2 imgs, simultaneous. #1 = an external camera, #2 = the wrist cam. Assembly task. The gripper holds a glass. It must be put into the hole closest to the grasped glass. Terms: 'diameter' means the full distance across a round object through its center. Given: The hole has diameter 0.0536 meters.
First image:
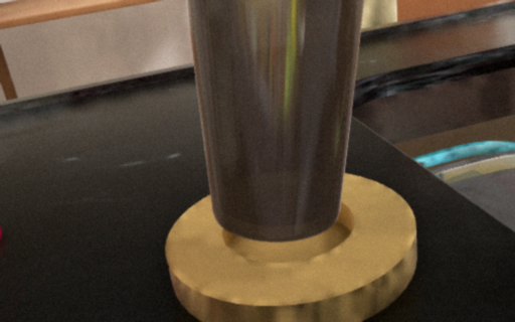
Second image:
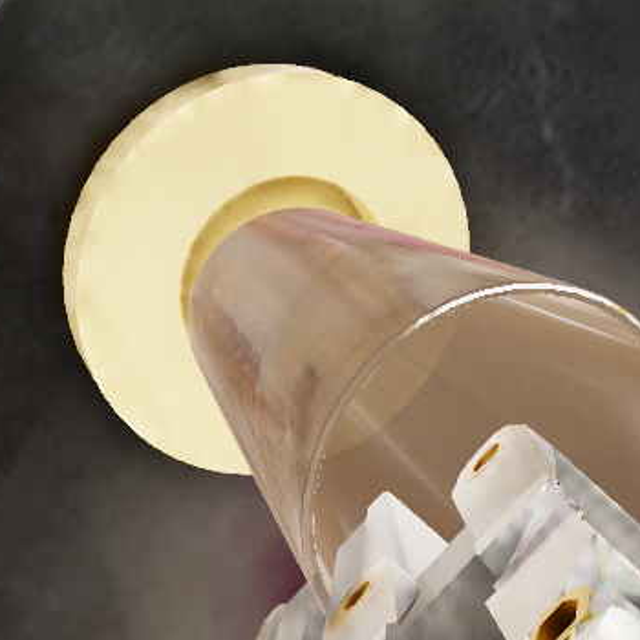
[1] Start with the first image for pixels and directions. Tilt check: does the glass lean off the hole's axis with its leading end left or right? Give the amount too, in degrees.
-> 7° left

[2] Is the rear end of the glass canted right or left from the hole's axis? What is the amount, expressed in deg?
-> 7° right

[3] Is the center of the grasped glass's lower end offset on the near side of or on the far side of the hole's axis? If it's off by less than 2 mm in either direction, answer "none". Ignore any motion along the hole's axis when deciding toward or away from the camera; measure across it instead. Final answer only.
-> far side

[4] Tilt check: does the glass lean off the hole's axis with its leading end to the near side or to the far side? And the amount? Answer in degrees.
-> 1° to the near side

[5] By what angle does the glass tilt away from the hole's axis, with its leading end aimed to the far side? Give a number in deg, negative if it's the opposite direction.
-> -1
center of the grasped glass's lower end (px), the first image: (276,212)
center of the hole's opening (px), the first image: (287,223)
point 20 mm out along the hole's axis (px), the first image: (281,180)
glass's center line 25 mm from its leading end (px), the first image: (275,155)
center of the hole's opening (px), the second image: (289,286)
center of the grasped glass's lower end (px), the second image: (292,312)
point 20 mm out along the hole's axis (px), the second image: (321,312)
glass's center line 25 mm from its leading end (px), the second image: (326,340)
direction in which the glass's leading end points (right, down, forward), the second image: [-0.36, -0.27, 0.89]
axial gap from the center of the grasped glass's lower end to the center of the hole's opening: 0.4 cm
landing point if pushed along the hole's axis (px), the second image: (286,307)
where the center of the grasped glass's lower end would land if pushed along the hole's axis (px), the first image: (277,220)
